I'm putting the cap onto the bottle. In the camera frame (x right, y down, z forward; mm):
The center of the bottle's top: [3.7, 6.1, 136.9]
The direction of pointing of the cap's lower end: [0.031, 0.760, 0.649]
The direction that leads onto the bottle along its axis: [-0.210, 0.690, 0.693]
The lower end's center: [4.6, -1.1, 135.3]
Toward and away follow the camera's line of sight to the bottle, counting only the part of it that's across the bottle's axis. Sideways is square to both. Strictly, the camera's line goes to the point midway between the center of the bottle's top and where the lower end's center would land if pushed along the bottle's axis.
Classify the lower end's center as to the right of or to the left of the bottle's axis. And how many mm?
1.5 mm left

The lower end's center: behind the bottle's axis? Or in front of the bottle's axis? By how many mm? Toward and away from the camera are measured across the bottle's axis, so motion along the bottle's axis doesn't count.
3.8 mm behind

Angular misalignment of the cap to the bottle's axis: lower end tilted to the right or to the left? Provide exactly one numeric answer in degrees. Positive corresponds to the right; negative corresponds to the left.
15

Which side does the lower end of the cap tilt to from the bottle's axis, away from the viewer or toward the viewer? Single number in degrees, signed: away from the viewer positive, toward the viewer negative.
-1
